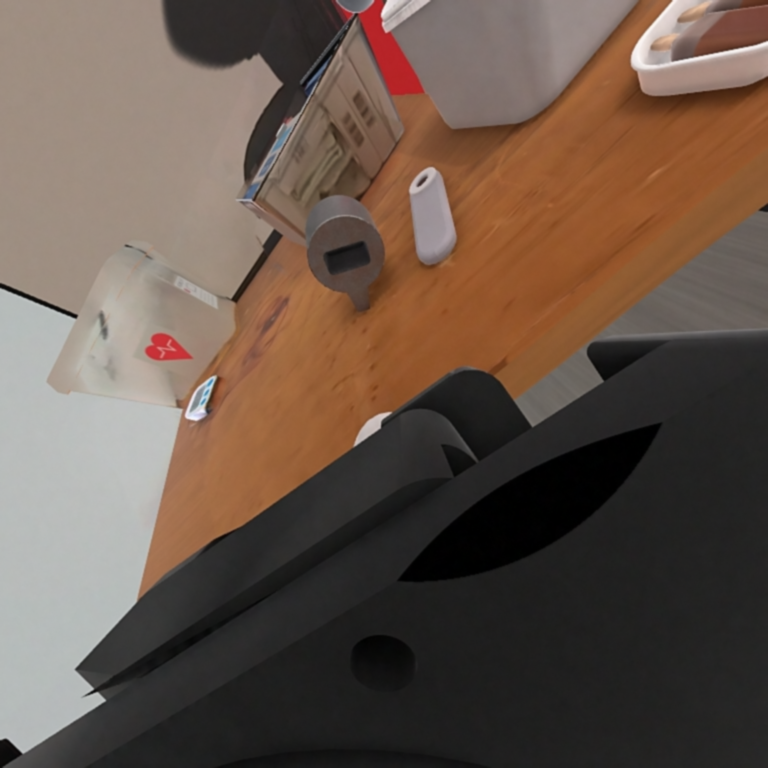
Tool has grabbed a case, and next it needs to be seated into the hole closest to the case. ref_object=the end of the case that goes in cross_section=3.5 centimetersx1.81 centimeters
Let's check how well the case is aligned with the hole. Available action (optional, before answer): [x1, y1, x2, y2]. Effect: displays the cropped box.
[220, 170, 510, 460]
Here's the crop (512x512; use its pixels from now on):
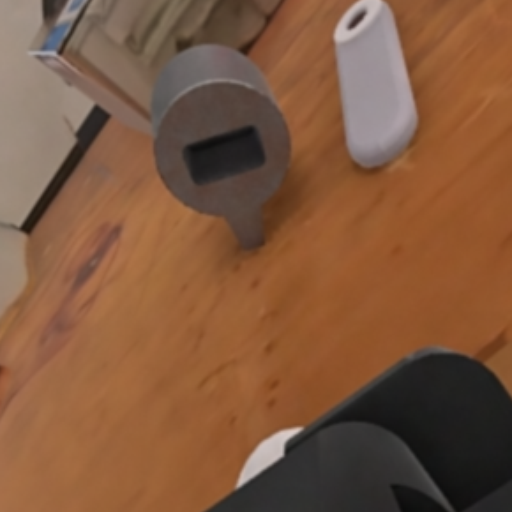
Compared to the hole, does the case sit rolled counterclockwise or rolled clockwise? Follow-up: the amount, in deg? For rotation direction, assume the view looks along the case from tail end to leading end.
clockwise, 27 deg
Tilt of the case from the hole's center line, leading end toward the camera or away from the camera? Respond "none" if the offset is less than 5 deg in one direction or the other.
toward
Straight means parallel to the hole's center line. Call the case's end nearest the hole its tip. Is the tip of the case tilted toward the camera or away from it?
toward
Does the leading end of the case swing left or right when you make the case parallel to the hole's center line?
right
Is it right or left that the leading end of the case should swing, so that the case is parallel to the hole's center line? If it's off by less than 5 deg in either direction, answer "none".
right
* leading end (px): (271, 441)
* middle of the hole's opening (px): (225, 156)
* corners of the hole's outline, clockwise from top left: (178, 147), (257, 122), (267, 165), (195, 187)
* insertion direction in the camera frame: [-0.21, -0.78, 0.59]
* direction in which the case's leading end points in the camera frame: [-0.49, -0.78, 0.38]
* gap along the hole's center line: 155.7 mm
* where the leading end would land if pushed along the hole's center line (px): (209, 161)
